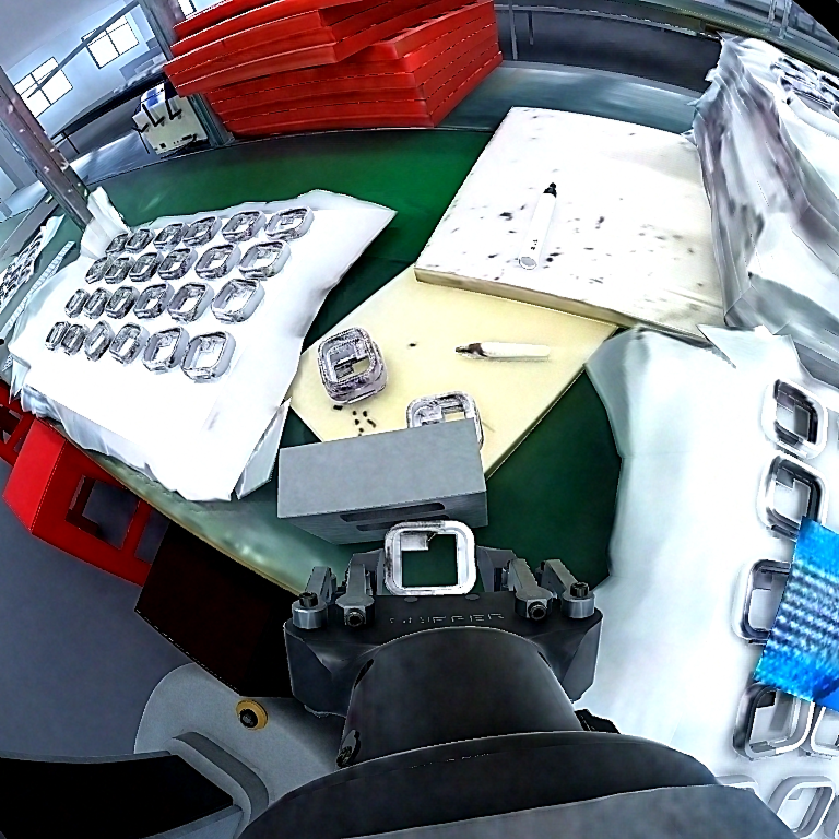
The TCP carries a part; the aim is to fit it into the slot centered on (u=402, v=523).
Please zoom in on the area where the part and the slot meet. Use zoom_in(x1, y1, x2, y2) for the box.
zoom_in(260, 410, 540, 690)
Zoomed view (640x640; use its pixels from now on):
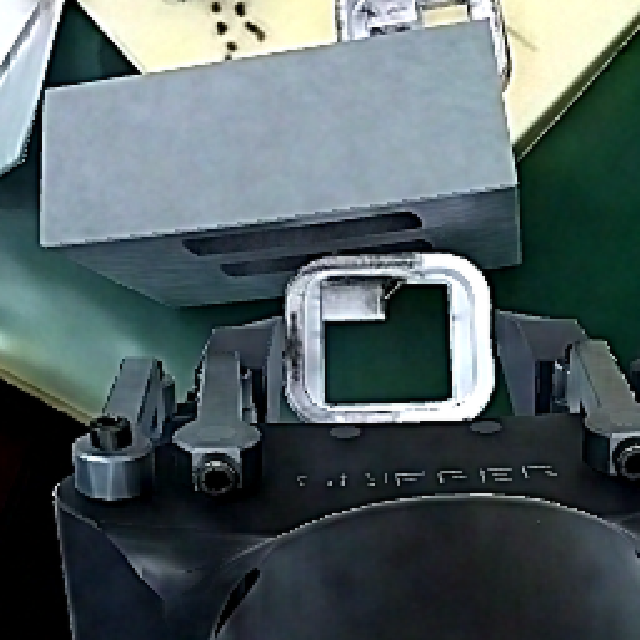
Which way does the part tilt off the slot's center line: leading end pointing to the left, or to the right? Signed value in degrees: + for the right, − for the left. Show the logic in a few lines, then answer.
Leading end at [385, 253]
30 mm back along its center line: [389, 375]
If it were straight, that would be at [399, 374]
The difference has a component of 9.7 px to the left
At about 4.25 px/mm, that's 9.7 / 4.25 = 2.3 mm
Its rear end leans asin(2.3 / 30) = 4° that way, so its leading end points to the right
Final answer: +4
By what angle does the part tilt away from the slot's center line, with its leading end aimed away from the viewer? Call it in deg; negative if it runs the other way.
-2
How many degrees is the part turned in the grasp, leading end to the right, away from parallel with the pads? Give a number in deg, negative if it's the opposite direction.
0
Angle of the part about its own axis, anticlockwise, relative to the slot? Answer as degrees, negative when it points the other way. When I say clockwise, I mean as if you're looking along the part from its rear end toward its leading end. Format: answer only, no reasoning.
-11
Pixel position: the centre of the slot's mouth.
[325, 259]
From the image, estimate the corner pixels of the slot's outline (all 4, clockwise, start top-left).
[212, 265], [429, 237], [435, 251], [232, 277]
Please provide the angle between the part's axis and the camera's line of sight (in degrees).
79°
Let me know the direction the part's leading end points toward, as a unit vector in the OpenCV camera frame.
[-0.02, -0.91, 0.41]
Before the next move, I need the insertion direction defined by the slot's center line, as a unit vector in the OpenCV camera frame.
[-0.10, -0.89, 0.45]
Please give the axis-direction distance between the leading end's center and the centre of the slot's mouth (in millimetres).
2.7 mm
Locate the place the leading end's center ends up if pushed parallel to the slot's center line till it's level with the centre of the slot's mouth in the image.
[384, 243]
